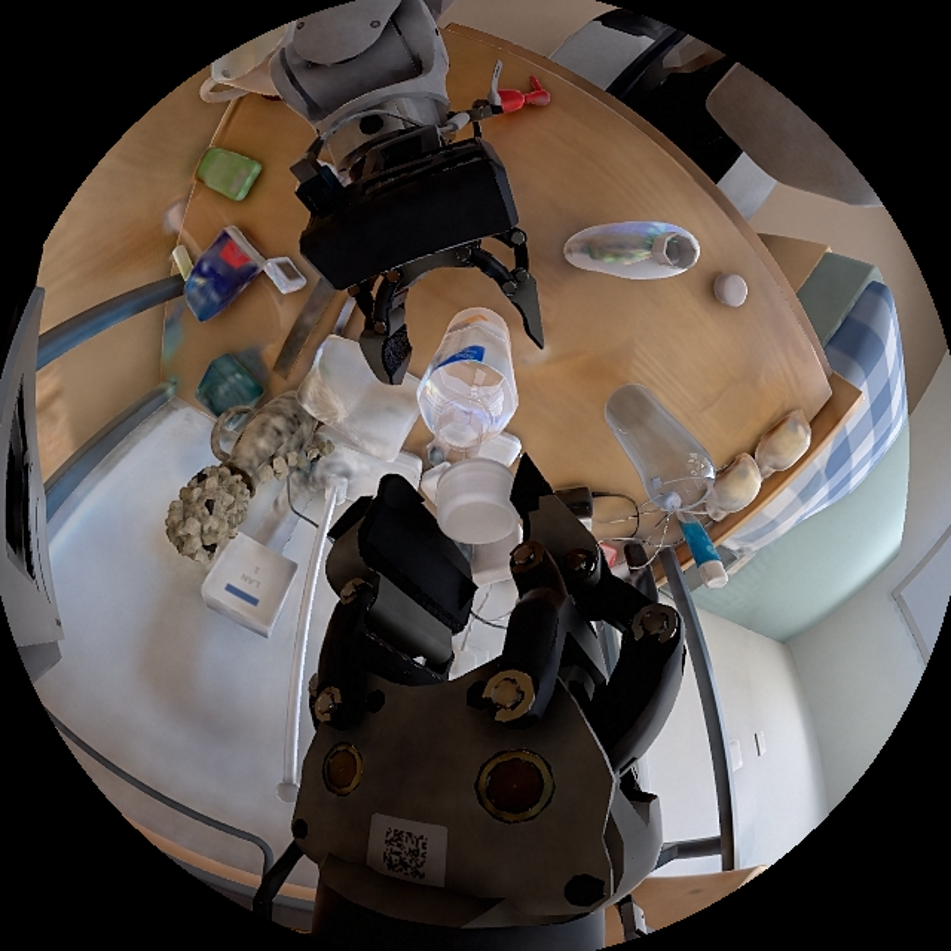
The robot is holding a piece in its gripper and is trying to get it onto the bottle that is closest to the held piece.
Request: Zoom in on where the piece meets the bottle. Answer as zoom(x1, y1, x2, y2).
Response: zoom(400, 390, 600, 590)
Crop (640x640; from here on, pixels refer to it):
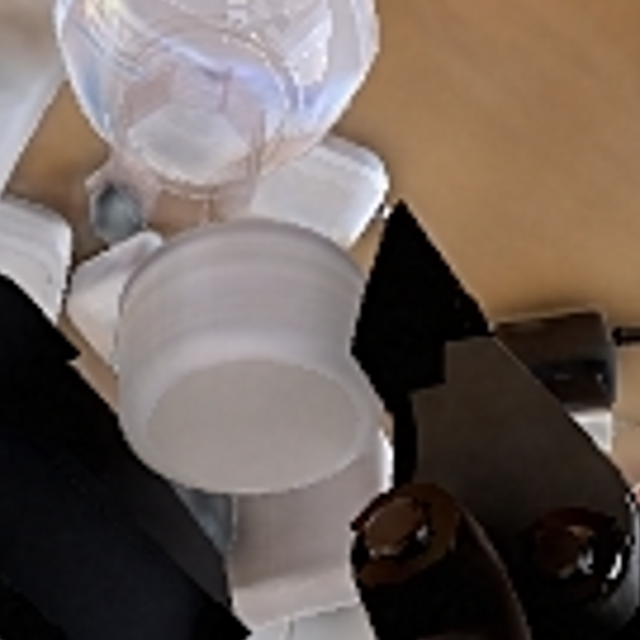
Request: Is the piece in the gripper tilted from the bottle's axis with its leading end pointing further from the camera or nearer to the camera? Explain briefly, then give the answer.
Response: If it were straight, the piece would be seen about 39° from end-on
It's seen about 47° from end-on
Its rear end leans 47 - 39 = 8° further from the camera, so its leading end points nearer to the camera
Answer: nearer
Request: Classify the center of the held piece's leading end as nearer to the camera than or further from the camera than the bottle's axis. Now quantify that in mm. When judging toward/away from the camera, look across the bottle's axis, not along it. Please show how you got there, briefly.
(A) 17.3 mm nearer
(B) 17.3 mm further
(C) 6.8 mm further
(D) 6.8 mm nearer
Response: Leading end at [245, 310], bottle at [184, 165]
Gap along the axis ≈ 40.9 mm
Pushed straight on, it lands at [258, 136]
Its miss has a component of 38.7 px nearer to the camera
Scale that way ≈ 5.68 px/mm
Offset = 38.7 / 5.68 = 6.8 mm
Answer: D
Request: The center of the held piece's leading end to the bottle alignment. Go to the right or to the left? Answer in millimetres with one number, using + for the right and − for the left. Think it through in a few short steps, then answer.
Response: Leading end at [245, 310], bottle at [184, 165]
Gap along the axis ≈ 40.9 mm
Pushed straight on, it lands at [258, 136]
Its miss has a component of 69.4 px to the right
Scale that way ≈ 6.64 px/mm
Offset = 69.4 / 6.64 = 10.5 mm
Answer: -10.5
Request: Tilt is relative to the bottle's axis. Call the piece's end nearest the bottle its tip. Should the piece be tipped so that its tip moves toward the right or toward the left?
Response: Its tip should move toward the right.
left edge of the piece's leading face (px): [118, 304]
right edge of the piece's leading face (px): [368, 315]
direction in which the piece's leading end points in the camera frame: [-0.05, -0.71, 0.70]
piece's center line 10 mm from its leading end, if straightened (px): [241, 366]
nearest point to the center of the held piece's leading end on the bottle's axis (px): [153, 342]
